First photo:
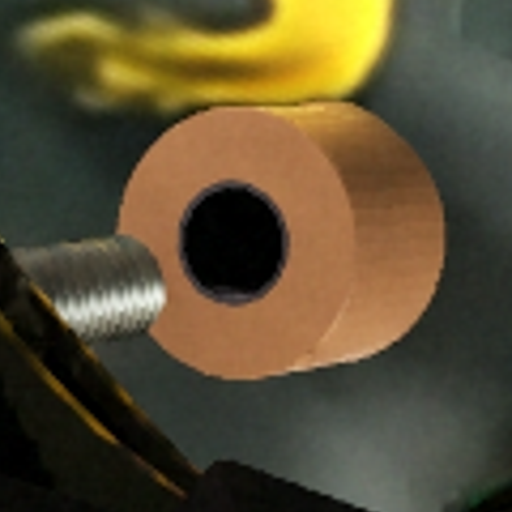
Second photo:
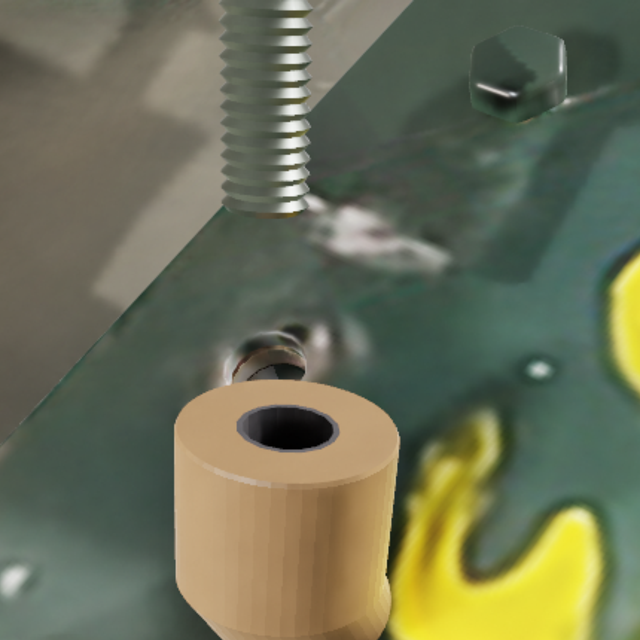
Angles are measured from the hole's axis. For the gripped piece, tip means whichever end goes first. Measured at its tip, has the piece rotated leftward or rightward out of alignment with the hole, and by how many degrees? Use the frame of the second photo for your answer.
Rightward, 2°
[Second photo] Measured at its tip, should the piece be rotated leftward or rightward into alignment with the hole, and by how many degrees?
Leftward, 2°
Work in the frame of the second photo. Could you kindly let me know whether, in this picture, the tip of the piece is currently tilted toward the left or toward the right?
The tip is tilted toward the right.
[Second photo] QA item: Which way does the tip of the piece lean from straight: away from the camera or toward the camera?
The tip leans 5° toward the camera.
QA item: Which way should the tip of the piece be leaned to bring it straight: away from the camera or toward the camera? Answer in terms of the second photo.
The tip should be leaned 5° away from the camera.
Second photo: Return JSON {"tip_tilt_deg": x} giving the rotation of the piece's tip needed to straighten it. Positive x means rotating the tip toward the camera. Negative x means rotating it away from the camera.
{"tip_tilt_deg": -5}
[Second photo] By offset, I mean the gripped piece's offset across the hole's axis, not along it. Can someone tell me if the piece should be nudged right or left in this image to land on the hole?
It should be nudged right.
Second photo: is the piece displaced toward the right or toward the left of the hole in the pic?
toward the left
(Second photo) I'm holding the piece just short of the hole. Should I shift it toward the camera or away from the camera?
I should shift it away from the camera.
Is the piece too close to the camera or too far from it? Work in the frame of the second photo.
Too close
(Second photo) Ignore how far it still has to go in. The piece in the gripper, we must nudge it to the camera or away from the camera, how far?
Away from the camera, 2.8 mm.
